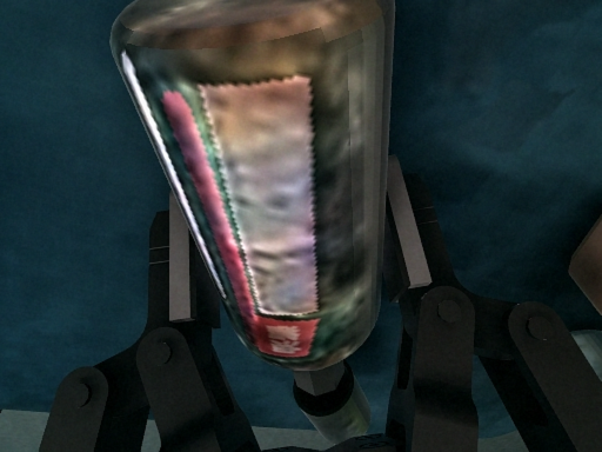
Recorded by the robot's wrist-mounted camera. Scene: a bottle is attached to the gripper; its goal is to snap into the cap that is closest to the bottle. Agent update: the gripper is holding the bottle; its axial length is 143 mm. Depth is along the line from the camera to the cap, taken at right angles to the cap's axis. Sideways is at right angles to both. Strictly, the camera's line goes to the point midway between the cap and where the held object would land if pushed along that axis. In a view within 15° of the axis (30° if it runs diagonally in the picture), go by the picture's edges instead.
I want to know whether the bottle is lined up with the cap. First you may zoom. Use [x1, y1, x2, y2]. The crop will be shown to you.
[200, 220, 400, 420]
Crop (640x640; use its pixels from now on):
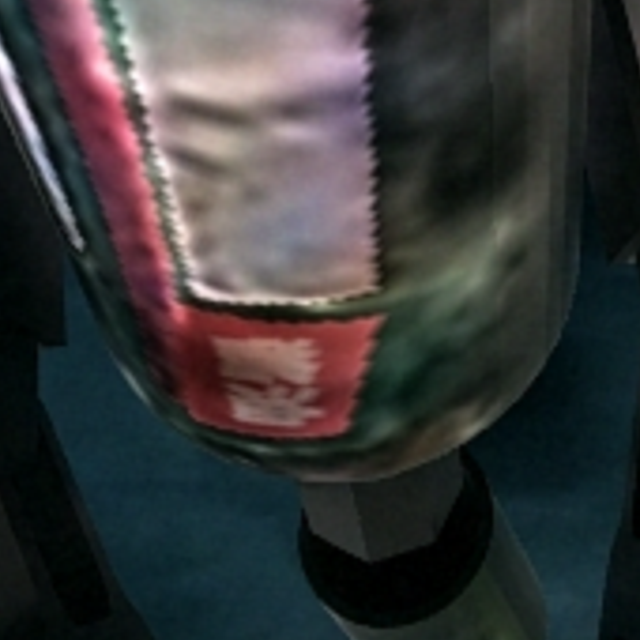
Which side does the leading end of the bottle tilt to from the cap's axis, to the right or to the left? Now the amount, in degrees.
10 degrees left
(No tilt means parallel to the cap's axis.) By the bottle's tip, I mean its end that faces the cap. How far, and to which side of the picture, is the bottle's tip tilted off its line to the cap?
10° to the left
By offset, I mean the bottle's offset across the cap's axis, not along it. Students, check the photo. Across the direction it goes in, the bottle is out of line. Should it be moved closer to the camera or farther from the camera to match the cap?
Closer
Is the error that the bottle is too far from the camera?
Yes
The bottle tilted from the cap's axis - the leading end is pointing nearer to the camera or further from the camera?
further
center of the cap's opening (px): [393, 522]
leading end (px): [378, 478]
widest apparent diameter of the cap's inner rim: 182 px
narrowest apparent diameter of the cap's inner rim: 160 px
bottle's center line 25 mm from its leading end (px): [361, 383]
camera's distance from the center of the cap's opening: 17.8 cm
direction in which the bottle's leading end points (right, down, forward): [0.11, 0.71, 0.69]
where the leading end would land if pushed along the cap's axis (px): [390, 497]
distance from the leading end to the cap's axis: 4 mm
